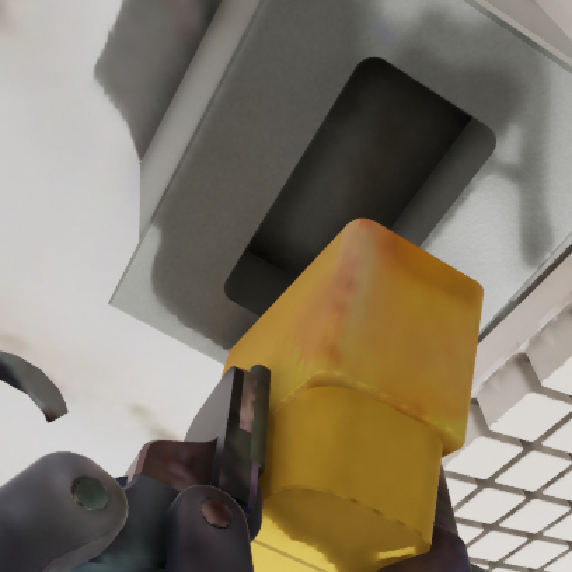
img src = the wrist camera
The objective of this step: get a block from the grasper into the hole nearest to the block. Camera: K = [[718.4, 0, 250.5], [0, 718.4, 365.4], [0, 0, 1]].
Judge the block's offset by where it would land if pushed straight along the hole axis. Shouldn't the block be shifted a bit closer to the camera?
Yes

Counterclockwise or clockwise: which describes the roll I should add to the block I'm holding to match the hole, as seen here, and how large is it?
Counterclockwise, 2°.

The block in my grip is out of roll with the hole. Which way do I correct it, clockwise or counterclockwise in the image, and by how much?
Counterclockwise, by 2°.

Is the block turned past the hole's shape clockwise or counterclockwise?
clockwise

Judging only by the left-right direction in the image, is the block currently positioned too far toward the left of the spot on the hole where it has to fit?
Yes

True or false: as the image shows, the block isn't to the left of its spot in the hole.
False

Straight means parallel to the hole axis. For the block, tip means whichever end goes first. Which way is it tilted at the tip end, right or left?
right

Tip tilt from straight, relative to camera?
20° toward the camera.

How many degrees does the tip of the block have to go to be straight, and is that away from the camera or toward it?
20°, away from the camera

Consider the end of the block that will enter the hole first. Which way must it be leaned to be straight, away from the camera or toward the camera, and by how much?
Away from the camera, 20°
